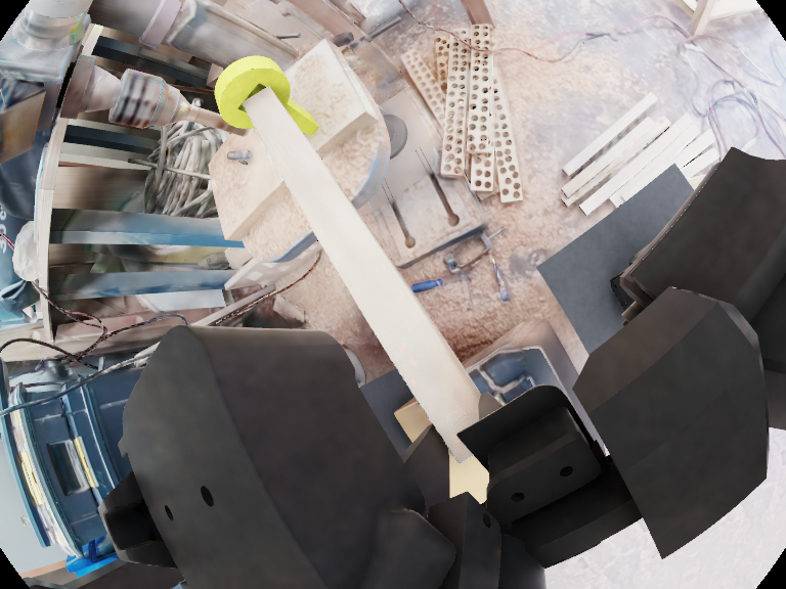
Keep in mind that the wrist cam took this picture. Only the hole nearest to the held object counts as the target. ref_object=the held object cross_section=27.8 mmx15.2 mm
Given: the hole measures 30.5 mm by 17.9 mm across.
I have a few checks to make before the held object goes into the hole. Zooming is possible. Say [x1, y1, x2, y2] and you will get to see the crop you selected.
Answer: [190, 60, 310, 180]
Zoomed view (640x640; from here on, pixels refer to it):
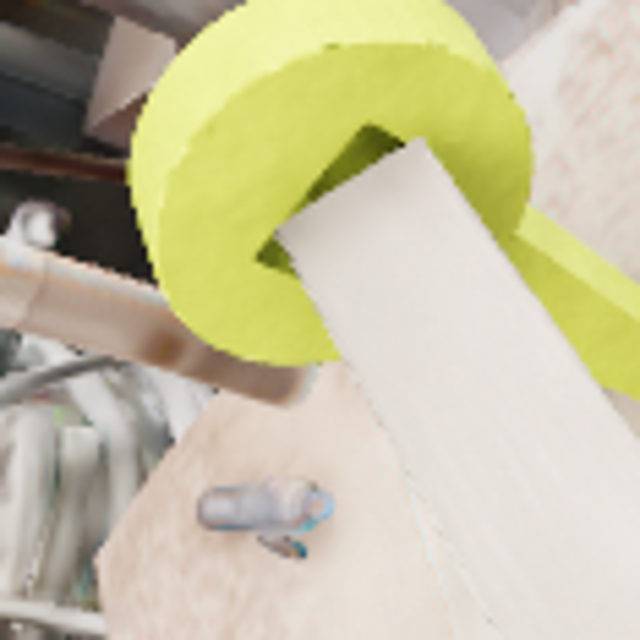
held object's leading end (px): (364, 211)
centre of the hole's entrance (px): (347, 210)
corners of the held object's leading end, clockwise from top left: (272, 228), (419, 134), (455, 197), (313, 287)
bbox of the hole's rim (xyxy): [251, 120, 444, 295]
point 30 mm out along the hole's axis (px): (392, 305)
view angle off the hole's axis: 35 deg
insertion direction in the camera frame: [-0.49, -0.85, 0.21]
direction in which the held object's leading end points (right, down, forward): [-0.53, -0.81, 0.26]
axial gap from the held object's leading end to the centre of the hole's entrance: 3.8 mm
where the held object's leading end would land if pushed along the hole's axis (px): (359, 200)
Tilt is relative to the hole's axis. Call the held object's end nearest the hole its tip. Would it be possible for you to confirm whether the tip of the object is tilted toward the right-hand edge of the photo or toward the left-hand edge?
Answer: It is tilted toward the left-hand edge.
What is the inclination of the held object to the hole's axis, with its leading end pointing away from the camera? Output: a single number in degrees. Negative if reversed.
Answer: 3
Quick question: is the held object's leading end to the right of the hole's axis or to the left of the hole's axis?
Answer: right
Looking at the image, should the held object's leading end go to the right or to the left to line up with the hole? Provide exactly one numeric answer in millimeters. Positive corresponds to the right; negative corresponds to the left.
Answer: -2.5
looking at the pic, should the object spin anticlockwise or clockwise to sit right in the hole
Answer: anticlockwise
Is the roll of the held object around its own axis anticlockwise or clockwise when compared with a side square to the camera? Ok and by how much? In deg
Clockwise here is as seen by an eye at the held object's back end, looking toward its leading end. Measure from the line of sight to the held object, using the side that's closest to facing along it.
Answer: 0 deg
